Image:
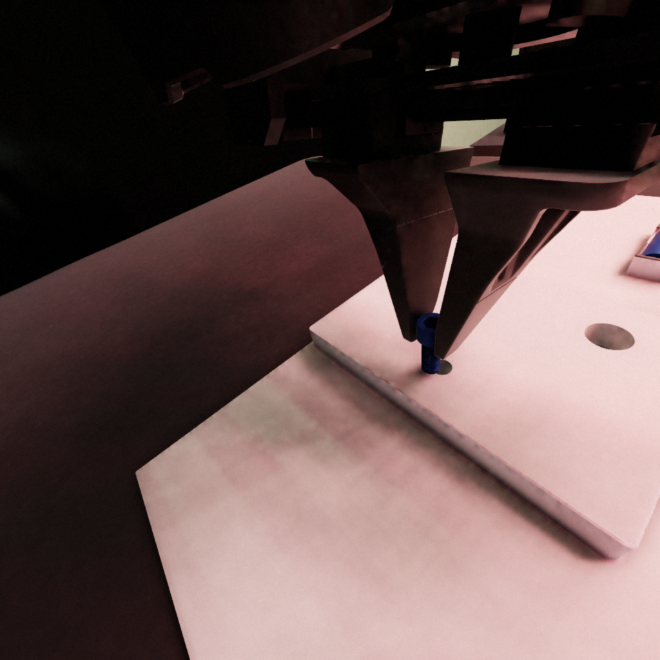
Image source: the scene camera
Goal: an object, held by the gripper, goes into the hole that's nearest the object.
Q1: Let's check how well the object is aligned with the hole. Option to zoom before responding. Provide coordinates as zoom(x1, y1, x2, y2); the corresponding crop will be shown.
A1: zoom(400, 300, 500, 400)
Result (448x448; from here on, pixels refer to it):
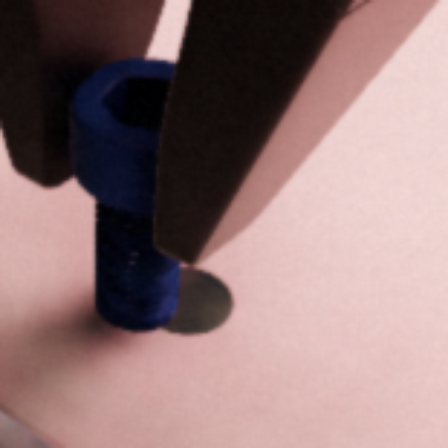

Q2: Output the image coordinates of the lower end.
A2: (135, 304)

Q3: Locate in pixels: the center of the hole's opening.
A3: (184, 299)

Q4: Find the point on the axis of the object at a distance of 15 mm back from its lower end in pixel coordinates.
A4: (140, 205)

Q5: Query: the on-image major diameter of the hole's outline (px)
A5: 93

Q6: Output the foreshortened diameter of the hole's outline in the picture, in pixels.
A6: 66

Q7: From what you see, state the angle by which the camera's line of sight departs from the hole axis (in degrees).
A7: 40

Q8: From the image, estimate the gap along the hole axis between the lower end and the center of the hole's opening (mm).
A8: 0.1

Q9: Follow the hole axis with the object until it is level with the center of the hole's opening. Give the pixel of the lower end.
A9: (135, 305)
